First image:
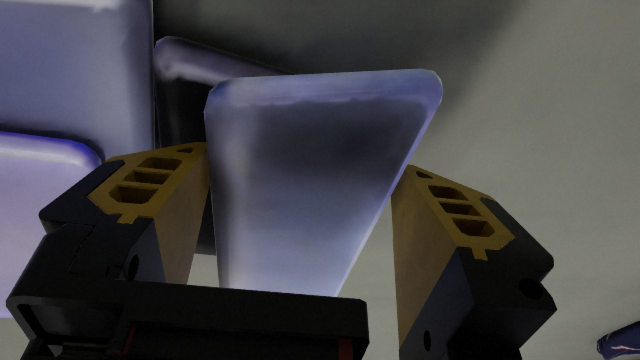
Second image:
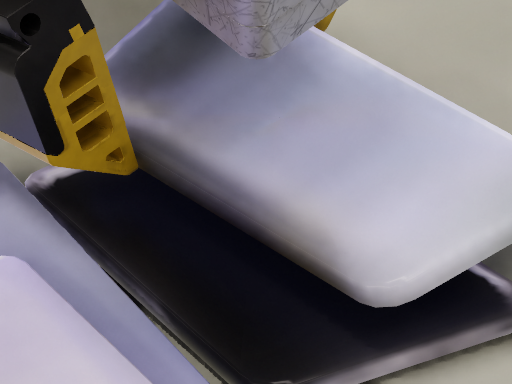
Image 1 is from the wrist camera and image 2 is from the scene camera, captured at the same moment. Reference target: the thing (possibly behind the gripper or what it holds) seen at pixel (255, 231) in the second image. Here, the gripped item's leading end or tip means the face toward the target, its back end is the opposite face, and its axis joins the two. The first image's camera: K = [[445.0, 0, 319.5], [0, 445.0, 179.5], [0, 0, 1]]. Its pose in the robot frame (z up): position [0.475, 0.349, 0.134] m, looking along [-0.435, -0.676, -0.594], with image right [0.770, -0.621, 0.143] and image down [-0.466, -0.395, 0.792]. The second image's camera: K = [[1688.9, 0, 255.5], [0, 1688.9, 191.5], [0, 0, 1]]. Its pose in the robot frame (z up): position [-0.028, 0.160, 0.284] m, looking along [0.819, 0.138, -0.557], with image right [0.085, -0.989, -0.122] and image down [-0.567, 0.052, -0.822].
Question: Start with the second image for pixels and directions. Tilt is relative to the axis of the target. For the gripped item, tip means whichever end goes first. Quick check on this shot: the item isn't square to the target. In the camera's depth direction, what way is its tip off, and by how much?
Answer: Away from the camera, 4°

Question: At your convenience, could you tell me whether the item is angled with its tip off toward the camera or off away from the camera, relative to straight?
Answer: Away

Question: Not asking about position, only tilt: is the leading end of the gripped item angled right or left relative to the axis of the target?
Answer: right

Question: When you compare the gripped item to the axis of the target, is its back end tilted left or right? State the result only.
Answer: left

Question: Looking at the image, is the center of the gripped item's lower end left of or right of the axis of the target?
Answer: right

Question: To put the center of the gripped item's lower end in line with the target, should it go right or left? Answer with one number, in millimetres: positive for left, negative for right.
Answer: +10.5

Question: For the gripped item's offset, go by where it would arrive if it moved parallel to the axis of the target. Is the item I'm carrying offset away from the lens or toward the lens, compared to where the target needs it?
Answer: It's offset away from the lens.

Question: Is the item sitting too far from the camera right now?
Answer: Yes

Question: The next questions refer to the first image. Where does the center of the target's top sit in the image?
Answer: (248, 191)

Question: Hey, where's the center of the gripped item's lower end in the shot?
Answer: (288, 217)

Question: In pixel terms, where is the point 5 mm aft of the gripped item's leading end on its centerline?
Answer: (287, 226)

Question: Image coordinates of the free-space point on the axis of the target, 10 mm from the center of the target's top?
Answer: (249, 208)

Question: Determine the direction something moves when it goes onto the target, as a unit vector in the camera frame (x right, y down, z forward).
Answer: [-0.14, -0.79, 0.59]

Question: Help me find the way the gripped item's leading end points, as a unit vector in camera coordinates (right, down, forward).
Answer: [0.03, -0.77, 0.64]

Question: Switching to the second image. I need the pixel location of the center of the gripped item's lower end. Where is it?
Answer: (281, 144)

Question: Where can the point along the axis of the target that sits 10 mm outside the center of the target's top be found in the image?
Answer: (251, 202)

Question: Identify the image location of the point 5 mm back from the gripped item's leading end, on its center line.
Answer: (276, 130)

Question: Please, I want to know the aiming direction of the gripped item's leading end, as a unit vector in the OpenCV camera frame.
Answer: [0.28, 0.75, 0.61]

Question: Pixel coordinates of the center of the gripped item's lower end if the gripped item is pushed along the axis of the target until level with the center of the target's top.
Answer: (288, 199)

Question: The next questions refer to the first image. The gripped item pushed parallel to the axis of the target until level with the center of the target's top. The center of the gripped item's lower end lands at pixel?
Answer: (284, 183)

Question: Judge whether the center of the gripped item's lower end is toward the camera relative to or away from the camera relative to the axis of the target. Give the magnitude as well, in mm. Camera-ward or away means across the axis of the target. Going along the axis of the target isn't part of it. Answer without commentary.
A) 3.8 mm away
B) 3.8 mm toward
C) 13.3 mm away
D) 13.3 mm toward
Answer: B

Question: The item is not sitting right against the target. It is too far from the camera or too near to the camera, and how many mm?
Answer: Too near to the camera, by 3.8 mm.
